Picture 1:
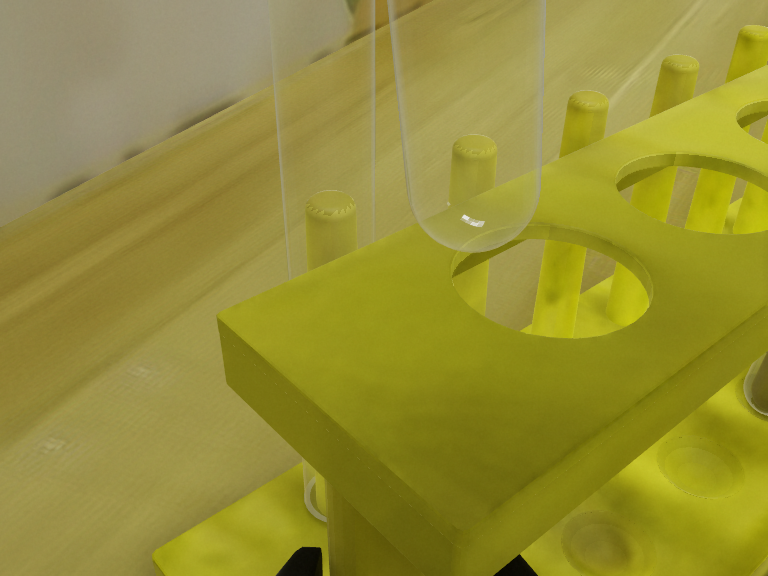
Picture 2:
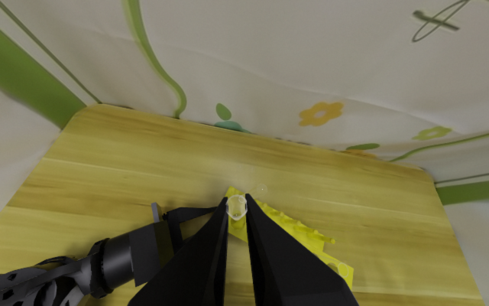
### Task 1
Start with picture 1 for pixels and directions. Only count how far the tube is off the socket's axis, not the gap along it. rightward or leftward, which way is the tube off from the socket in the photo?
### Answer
leftward

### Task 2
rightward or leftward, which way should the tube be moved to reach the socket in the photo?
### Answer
rightward

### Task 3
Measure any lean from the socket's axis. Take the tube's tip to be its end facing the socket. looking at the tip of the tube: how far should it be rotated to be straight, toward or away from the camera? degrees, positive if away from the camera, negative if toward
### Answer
-7°

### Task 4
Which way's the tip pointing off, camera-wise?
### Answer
Away from the camera.

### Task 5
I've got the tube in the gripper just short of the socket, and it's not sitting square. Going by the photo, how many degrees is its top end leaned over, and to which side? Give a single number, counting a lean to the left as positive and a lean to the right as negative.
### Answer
5°

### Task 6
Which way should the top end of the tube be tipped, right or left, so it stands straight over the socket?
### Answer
It should be tipped right.

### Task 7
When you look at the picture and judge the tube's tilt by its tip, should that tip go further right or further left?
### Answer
The tip should go further left.
